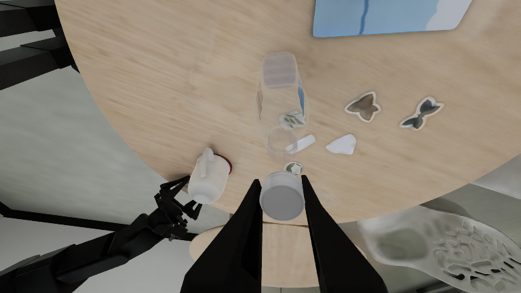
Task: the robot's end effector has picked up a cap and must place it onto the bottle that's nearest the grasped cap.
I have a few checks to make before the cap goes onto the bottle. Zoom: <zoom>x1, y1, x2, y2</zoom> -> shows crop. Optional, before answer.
<zoom>230, 130, 340, 240</zoom>
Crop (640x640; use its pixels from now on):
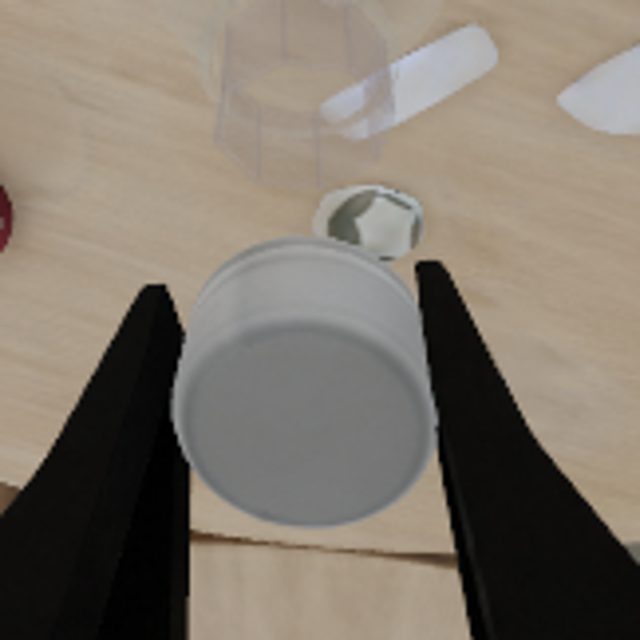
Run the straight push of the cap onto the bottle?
Not yet. Tilt the cap's tail end 20.7 deg farther from the camera, pivoting on its leading end. Move the cap 15.3 mm closer to the camera. Then guide it straight on.
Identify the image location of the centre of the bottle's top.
(302, 128)
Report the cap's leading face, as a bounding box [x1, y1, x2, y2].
[194, 230, 420, 424]
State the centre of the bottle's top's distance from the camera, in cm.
15.9 cm
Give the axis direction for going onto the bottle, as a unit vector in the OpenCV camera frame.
[0.07, -0.66, 0.75]
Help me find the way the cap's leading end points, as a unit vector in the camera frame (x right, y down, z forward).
[0.13, -0.35, 0.93]
